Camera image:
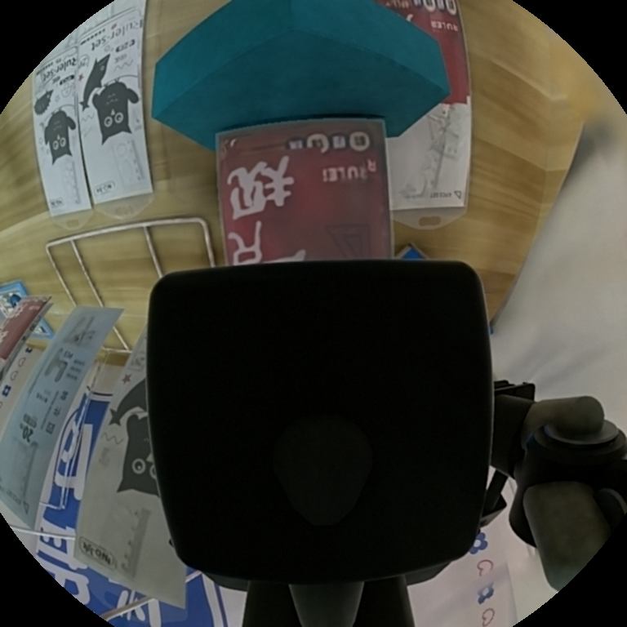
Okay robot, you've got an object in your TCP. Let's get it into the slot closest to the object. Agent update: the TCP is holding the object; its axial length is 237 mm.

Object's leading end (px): [298, 119]
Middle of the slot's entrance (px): [302, 116]
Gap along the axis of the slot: 1.6 mm
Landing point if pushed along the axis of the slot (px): [298, 116]
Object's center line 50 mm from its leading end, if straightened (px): [306, 216]

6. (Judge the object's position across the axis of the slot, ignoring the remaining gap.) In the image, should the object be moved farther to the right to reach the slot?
Yes

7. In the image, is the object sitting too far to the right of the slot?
No

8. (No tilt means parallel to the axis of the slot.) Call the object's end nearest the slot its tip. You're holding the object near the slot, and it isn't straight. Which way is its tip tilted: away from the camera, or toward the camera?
away

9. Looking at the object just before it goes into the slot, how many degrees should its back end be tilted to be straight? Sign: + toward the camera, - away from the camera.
-3°

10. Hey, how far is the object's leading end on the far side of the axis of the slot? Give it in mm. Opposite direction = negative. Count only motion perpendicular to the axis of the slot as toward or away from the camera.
-0.3

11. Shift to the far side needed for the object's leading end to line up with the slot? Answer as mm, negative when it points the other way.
0.3
